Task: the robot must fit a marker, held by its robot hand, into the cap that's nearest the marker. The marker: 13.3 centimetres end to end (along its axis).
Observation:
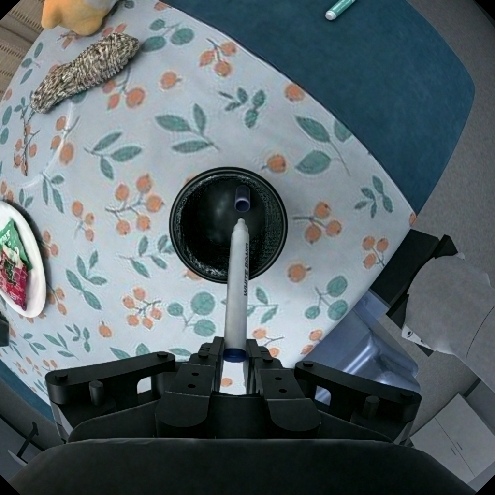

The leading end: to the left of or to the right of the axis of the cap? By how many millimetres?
0 mm
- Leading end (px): (241, 217)
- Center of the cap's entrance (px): (242, 206)
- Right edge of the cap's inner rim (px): (249, 206)
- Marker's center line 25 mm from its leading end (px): (240, 235)
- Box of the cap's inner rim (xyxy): [235, 200, 248, 211]
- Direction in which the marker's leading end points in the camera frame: [0.02, -0.72, 0.69]
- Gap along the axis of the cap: 20 mm
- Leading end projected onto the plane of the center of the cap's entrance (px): (242, 204)
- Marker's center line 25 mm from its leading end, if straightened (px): (240, 235)
